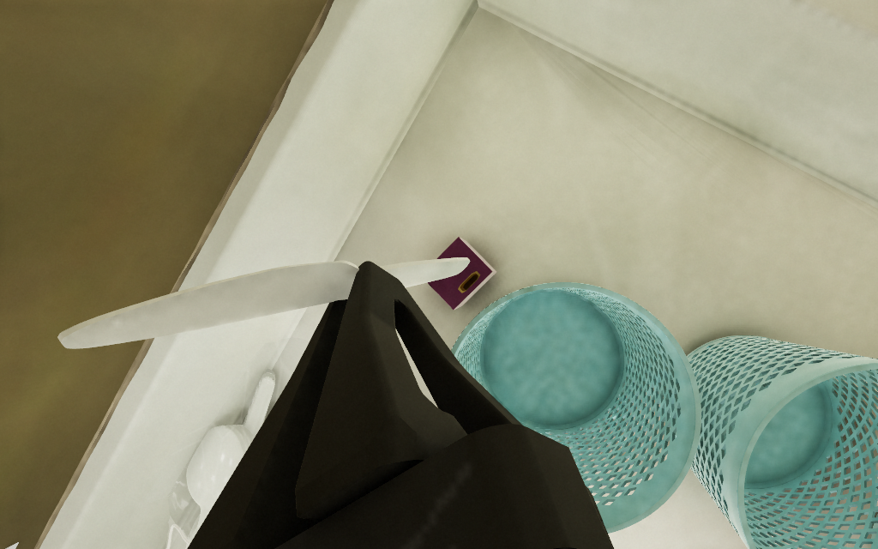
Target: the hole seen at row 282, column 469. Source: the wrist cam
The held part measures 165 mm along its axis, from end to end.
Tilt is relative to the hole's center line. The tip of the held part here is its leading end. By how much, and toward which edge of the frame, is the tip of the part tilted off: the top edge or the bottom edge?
4° toward the top edge
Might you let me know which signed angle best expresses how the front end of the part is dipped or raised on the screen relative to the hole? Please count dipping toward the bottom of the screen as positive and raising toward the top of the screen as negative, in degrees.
-4°
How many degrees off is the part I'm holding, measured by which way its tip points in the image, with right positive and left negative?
13°
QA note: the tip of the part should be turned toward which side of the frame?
Left
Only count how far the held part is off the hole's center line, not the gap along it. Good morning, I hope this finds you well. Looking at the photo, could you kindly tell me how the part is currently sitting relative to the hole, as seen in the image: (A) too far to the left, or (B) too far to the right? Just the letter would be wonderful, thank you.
B
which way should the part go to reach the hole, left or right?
left
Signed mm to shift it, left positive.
1.9 mm
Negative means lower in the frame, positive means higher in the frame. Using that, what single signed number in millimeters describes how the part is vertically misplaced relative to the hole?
+7.9 mm
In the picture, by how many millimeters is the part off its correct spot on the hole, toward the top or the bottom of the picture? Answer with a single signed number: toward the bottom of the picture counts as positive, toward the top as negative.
-7.9 mm
